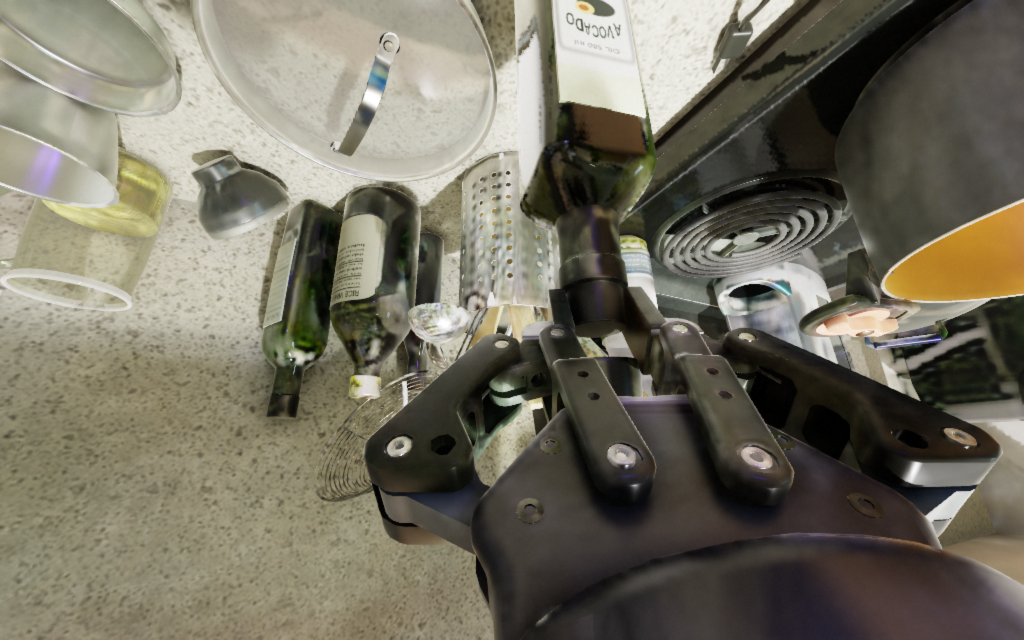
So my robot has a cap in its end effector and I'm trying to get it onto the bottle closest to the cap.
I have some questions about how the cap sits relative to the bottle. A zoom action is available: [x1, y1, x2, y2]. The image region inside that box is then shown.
[540, 280, 660, 400]
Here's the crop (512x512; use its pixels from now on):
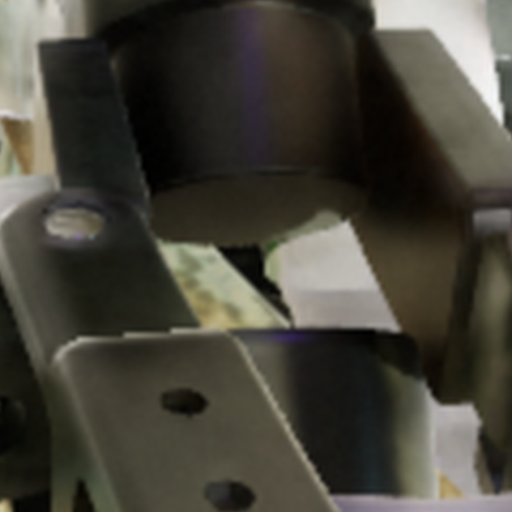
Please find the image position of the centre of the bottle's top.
[245, 212]
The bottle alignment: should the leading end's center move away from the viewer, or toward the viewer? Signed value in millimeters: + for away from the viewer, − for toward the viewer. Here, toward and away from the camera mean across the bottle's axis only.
5.7
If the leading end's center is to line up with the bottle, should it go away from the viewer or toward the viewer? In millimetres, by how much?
Away, 5.7 mm
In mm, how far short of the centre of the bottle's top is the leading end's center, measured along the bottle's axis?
15.2 mm
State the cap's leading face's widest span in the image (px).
322 px
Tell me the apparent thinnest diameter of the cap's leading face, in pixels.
38 px
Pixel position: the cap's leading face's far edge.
[260, 363]
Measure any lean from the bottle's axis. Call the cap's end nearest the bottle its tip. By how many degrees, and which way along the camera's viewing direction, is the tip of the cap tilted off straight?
6° toward the camera
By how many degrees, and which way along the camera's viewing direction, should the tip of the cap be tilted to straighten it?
6° away from the camera
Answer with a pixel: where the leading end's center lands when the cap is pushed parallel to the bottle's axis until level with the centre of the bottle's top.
[243, 194]
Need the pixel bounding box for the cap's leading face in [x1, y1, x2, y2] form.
[101, 324, 423, 364]
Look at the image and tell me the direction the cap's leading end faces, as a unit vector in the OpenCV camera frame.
[-0.01, -0.97, 0.23]
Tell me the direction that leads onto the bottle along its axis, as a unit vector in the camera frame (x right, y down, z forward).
[-0.02, -0.94, 0.34]
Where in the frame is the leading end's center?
[258, 346]
